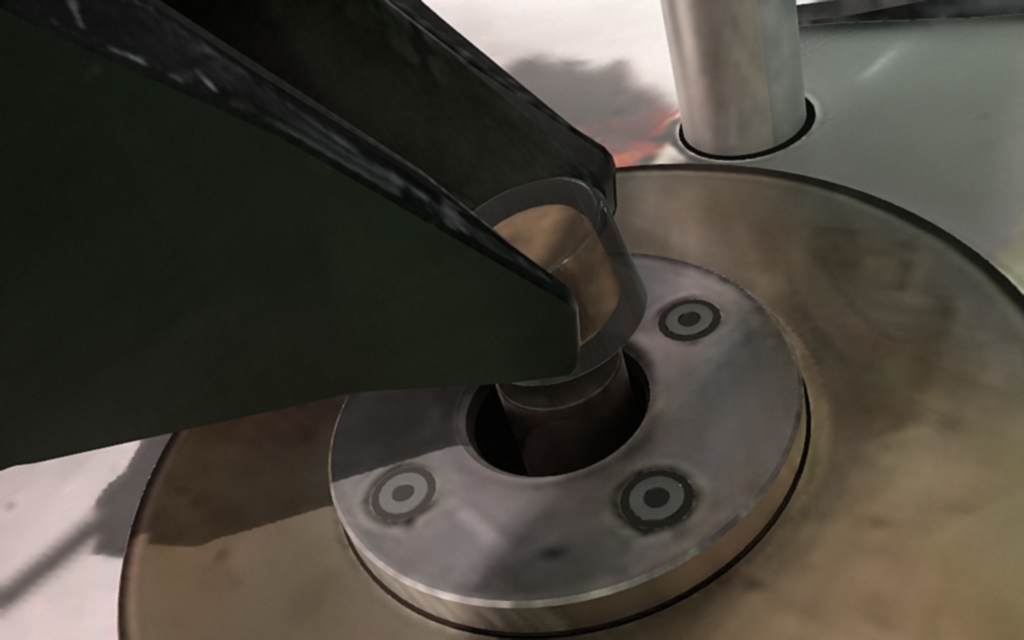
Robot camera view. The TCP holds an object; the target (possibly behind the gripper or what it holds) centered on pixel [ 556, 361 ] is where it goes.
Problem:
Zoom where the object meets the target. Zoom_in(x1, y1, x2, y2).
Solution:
zoom_in(410, 190, 690, 470)
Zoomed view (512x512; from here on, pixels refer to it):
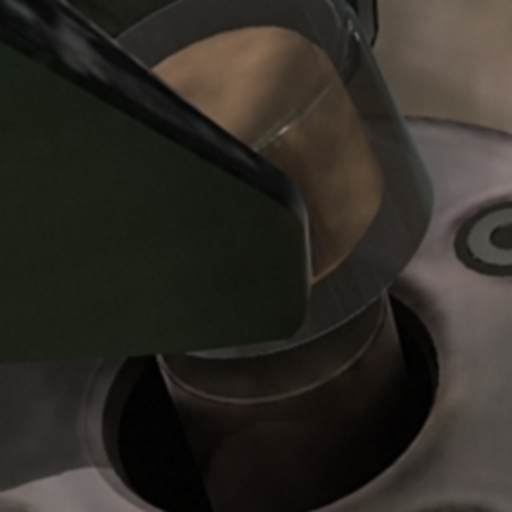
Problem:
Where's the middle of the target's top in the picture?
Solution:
x=268, y=314
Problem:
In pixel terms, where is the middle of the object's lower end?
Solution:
x=284, y=244
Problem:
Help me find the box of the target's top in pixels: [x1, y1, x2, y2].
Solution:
[152, 234, 385, 401]
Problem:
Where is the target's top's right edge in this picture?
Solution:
x=384, y=279
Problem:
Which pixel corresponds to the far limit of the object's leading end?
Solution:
x=258, y=158
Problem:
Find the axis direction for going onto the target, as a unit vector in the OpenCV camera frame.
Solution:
[0.25, 0.75, 0.62]
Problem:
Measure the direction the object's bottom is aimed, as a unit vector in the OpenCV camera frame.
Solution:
[0.41, 0.71, 0.57]
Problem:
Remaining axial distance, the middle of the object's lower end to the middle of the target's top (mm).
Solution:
4.3 mm
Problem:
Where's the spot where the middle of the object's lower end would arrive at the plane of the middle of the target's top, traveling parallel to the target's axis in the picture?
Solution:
x=296, y=285
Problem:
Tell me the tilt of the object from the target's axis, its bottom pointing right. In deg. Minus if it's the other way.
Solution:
9
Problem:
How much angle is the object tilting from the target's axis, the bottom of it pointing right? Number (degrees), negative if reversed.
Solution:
9
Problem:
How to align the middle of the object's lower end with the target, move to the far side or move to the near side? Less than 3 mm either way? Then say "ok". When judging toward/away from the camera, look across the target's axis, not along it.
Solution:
ok
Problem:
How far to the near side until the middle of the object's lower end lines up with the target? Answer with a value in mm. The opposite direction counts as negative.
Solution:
2.3
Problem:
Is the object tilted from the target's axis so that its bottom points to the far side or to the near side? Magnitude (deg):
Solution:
near side, 3°
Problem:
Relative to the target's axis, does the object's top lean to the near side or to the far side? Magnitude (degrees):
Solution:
far side, 3°
